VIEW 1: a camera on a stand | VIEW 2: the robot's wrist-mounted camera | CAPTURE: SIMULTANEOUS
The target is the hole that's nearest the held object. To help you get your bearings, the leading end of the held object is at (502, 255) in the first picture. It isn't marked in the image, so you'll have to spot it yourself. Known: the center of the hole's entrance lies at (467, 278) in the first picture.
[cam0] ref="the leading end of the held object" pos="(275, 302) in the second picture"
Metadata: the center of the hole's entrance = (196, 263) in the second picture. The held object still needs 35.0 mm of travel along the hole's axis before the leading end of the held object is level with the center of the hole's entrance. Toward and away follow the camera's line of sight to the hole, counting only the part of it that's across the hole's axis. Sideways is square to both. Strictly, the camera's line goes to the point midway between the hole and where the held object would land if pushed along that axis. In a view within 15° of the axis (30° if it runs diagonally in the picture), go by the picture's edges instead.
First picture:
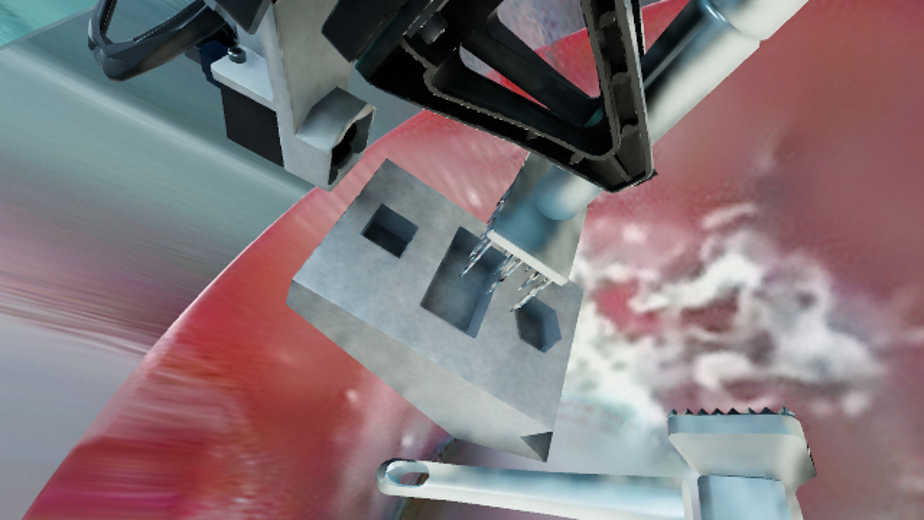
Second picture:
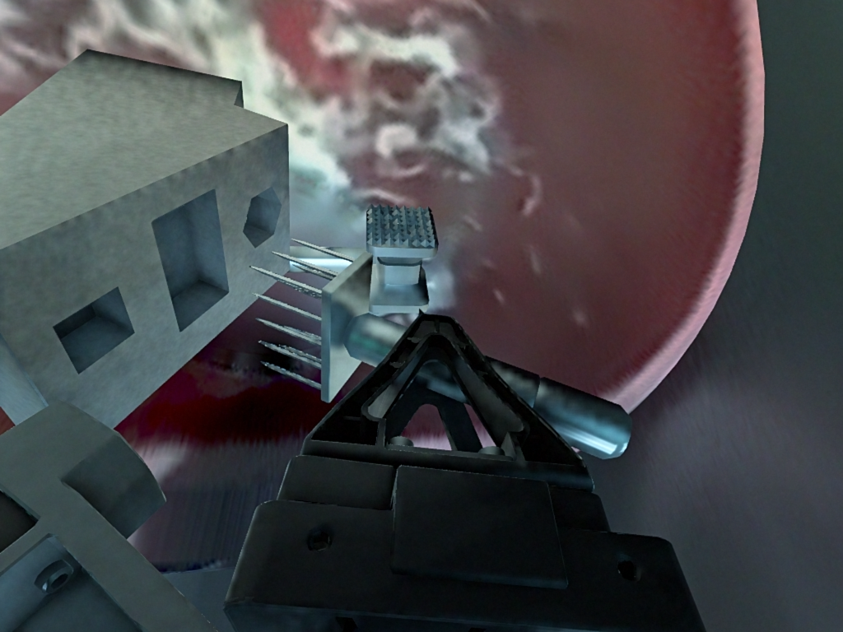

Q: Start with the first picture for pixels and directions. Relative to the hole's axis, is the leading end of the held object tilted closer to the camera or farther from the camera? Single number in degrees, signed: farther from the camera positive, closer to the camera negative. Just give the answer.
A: -3

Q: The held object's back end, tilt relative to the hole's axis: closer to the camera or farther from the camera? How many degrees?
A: Farther, 3°
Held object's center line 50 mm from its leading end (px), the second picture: (388, 345)
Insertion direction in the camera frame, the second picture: [-0.92, -0.36, 0.12]
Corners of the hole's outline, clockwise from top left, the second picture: (150, 221), (214, 187), (229, 292), (179, 333)

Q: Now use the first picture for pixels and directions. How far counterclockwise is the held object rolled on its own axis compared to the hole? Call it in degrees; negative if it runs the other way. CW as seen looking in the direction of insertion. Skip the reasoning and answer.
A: -3
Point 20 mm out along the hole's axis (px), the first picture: (486, 261)
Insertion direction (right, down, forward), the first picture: [-0.44, 0.43, 0.79]
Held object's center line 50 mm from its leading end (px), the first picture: (577, 176)
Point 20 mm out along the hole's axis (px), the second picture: (240, 280)
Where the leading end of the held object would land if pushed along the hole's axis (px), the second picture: (200, 271)

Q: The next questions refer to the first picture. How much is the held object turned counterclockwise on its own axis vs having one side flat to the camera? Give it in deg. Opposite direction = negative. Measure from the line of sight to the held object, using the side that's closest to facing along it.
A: 14
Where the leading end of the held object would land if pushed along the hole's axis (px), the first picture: (465, 287)

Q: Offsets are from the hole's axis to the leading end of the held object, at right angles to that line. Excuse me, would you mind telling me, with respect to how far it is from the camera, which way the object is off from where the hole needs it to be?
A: Too near the camera
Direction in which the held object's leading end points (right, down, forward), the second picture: [-0.92, -0.33, 0.21]

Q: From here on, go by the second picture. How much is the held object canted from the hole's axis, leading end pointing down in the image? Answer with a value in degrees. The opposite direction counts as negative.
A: 1

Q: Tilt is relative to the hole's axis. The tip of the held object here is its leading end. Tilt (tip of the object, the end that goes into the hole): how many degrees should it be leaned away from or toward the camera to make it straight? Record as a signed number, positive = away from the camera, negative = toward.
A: -5°

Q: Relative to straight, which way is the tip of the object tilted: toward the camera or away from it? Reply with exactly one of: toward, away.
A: away
